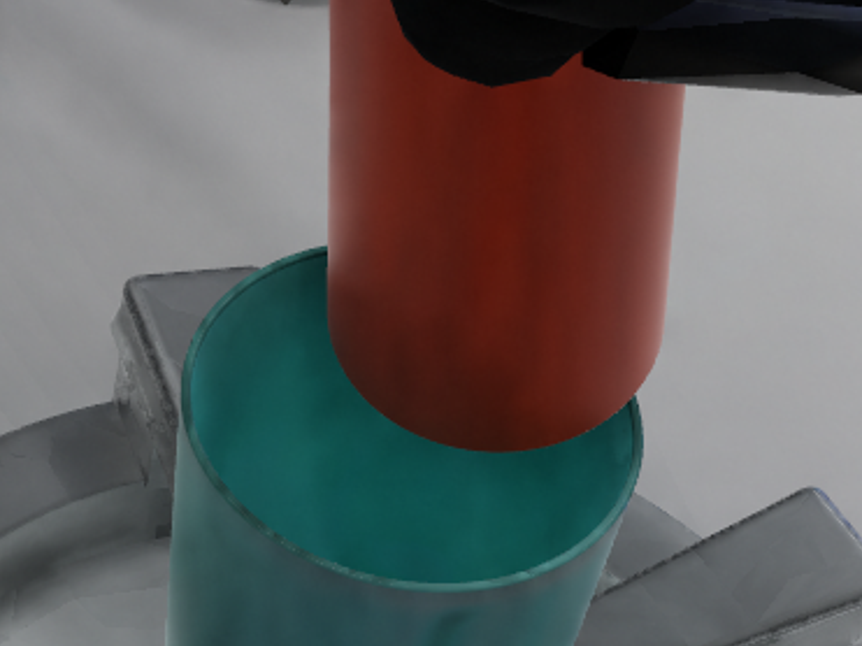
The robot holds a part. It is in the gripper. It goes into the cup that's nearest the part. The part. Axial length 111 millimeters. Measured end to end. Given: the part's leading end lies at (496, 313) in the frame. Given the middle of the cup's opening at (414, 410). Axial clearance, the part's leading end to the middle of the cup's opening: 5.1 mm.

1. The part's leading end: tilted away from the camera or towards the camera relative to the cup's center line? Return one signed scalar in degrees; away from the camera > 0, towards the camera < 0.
9

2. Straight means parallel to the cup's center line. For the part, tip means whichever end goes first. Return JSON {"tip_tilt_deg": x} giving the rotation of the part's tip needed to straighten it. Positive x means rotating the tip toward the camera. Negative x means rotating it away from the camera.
{"tip_tilt_deg": 9}

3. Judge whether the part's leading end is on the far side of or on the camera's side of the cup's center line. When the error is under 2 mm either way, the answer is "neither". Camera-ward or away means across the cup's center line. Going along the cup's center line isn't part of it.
Far side

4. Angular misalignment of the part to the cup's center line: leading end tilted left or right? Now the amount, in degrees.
6° right

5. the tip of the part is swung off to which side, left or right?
right

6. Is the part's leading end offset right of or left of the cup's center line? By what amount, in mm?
6 mm right

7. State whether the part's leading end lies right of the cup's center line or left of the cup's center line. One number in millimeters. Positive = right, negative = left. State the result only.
6

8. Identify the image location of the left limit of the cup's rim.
(193, 361)

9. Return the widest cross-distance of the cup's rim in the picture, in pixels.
446

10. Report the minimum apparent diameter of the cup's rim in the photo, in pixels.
323

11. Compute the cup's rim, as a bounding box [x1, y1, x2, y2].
[191, 248, 633, 581]

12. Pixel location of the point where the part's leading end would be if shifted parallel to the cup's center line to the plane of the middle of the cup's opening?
(488, 347)

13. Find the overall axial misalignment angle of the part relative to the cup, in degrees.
11
